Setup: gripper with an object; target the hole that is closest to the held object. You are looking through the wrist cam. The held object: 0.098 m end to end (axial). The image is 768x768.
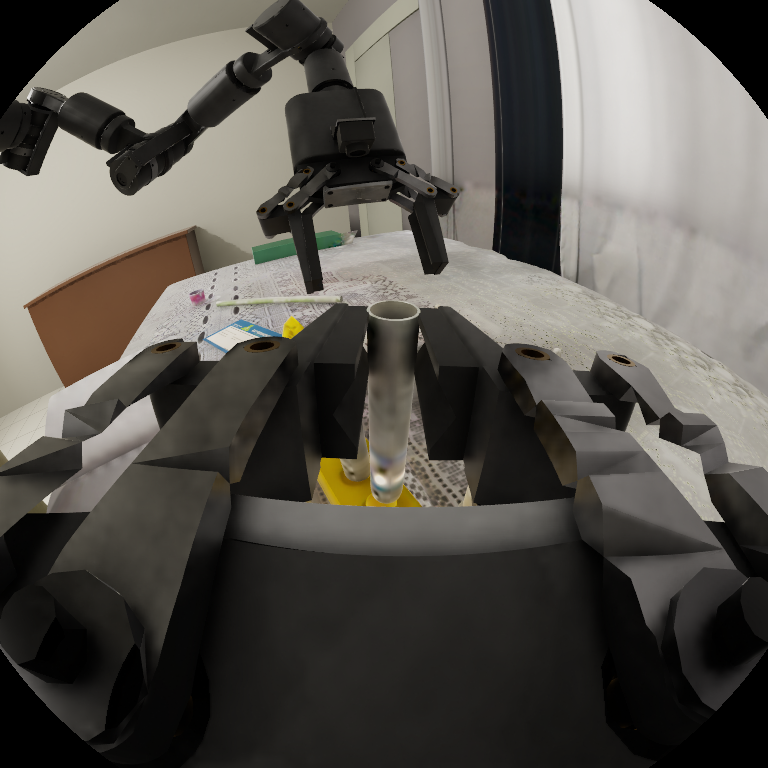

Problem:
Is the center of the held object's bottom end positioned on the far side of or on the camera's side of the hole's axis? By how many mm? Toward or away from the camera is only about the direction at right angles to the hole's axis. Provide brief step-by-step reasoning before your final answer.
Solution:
Lower end at (386, 494), hole at (381, 502)
Gap along the axis ≈ 11.7 mm
Pushed straight in, it lands at (387, 506)
Its miss has a component of 4.6 px towards the camera
Scale that way ≈ 1.53 px/mm
Offset = 4.6 / 1.53 = 3.0 mm
So: camera's side, 3.0 mm
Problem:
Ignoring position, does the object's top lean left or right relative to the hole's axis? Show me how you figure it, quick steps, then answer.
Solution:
Lower end at (386, 494)
50 mm back along its center line: (389, 423)
If it were straight, that would be at (378, 423)
The difference has a component of 10.7 px right
At about 2.51 px/mm, that's 10.7 / 2.51 = 4.3 mm
Its top leans asin(4.3 / 50) = 5° that way, so its lower end points left
So: right
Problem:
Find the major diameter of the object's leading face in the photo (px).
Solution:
26 px
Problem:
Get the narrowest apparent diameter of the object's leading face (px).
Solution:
21 px
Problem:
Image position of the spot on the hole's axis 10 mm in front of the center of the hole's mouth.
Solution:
(379, 492)
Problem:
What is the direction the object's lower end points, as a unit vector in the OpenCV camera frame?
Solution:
[-0.02, 0.81, 0.59]
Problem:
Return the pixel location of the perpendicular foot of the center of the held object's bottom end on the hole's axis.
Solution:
(379, 490)
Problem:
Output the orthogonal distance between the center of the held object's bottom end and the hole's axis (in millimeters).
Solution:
4.3 mm
